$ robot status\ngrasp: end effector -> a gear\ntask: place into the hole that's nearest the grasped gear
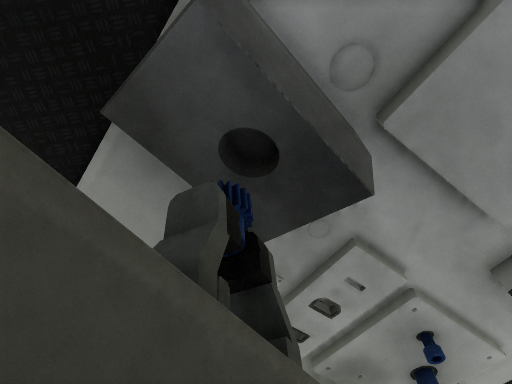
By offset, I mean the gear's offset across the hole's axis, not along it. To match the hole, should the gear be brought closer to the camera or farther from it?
Closer

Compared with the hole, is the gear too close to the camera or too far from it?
Too far

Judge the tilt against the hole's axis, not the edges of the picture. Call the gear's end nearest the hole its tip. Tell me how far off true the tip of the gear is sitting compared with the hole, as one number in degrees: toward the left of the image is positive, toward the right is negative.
15°

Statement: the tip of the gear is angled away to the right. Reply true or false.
false
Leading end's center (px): [222, 201]
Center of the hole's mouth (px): [248, 154]
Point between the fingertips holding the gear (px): [225, 222]
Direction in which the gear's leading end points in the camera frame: [-0.08, -0.72, 0.69]
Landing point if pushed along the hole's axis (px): [233, 169]
